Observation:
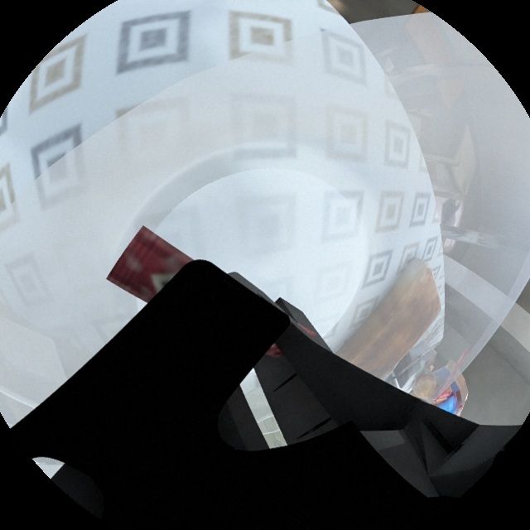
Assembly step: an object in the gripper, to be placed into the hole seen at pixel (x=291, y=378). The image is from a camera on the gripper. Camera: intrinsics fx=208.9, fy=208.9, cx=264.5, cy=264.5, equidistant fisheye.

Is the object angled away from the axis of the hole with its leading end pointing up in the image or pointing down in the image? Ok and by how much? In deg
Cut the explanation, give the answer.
Down, 0.5°

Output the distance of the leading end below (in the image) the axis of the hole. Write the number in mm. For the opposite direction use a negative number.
-16

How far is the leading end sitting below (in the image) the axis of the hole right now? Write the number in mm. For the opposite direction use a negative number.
-16

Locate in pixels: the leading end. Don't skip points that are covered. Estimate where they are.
(296, 347)

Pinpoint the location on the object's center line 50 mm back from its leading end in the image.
(216, 310)

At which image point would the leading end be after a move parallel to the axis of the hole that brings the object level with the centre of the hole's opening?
(301, 348)
